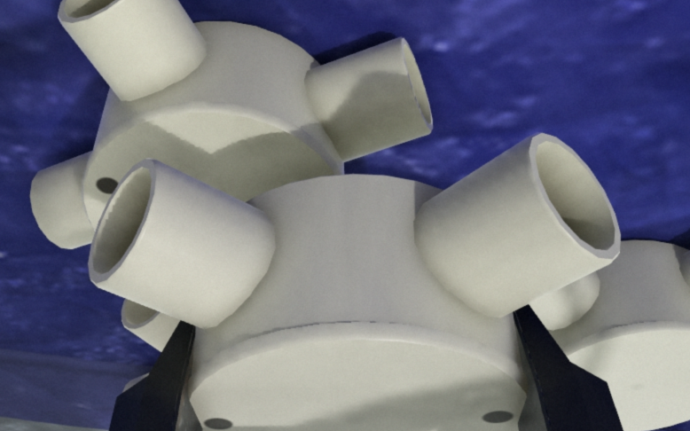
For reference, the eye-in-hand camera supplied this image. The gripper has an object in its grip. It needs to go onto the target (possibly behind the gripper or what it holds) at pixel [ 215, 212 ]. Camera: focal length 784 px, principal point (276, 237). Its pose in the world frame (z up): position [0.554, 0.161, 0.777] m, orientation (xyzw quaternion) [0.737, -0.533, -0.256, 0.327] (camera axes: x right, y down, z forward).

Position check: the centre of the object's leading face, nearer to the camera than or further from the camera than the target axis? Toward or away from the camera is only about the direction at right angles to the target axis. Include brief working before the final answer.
Leading end at (349, 265), target at (215, 212)
Gap along the axis ≈ 23.6 mm
Pushed straight on, it lands at (346, 188)
Its miss has a component of 28.7 px nearer to the camera
Scale that way ≈ 2.82 px/mm
Offset = 28.7 / 2.82 = 10.2 mm
Answer: Nearer
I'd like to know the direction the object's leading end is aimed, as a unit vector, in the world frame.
[0.08, 0.03, -1.00]
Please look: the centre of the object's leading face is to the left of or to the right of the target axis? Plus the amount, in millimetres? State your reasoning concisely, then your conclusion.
Leading end at (349, 265), target at (215, 212)
Gap along the axis ≈ 23.6 mm
Pushed straight on, it lands at (346, 188)
Its miss has a component of 130.4 px to the right
Scale that way ≈ 4.09 px/mm
Offset = 130.4 / 4.09 = 31.9 mm
Answer: Right, 31.9 mm
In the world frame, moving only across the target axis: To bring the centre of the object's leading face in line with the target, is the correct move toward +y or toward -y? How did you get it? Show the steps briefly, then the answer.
Move to the right ≈ -31.9 mm, along [0.28, -0.96, 0.00]
Move further from the camera ≈ 10.2 mm, along [-0.96, -0.28, 0.00]
y: -31.9 × -0.96 + 10.2 × -0.28 = 27.8 mm
Answer: +y
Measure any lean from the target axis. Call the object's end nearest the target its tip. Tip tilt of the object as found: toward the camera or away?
As found, the tip is tilted 5° toward the camera.
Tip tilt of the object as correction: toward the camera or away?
As correction, the tip should be tilted 5° away from the camera.
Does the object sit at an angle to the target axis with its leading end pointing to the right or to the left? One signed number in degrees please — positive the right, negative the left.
0
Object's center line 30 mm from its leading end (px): (354, 391)
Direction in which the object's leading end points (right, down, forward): [0.03, -0.81, 0.59]
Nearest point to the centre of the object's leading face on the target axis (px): (207, 288)
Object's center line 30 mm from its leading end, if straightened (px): (354, 385)
